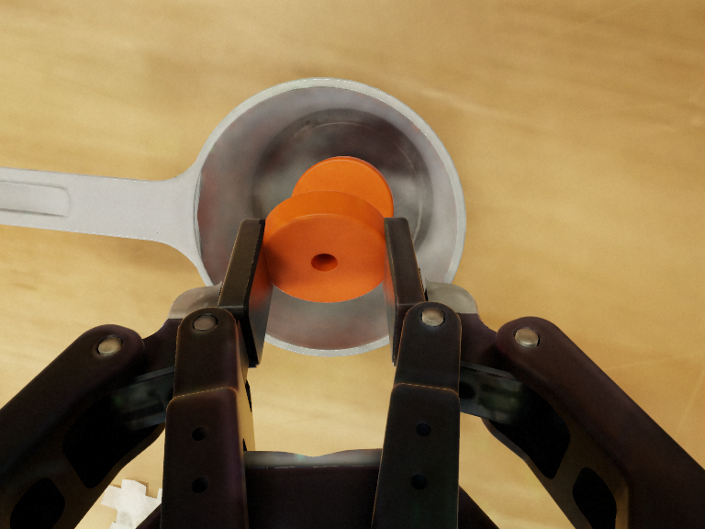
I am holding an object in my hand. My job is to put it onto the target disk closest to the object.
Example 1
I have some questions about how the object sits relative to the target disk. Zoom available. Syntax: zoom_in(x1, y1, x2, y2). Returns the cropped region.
zoom_in(190, 90, 430, 330)
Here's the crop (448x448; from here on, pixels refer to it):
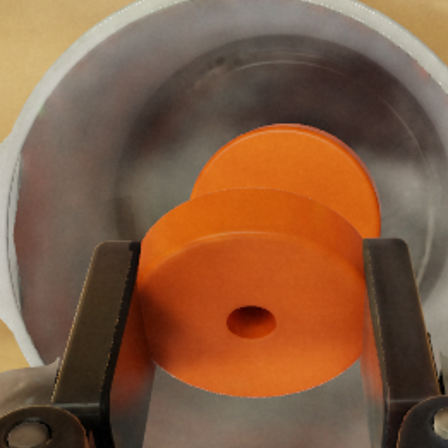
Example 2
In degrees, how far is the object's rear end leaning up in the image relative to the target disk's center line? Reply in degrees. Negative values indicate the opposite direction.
-34
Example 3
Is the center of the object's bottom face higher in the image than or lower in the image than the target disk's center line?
lower
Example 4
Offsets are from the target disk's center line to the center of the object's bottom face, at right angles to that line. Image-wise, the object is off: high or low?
Low
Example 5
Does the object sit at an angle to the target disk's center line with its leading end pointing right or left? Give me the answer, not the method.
left
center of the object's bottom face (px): (254, 276)
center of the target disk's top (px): (282, 226)
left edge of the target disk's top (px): (185, 224)
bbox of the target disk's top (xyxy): [185, 125, 381, 320]
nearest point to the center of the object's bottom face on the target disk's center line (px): (257, 260)
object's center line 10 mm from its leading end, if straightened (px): (245, 290)
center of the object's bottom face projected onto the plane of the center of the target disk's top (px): (280, 238)
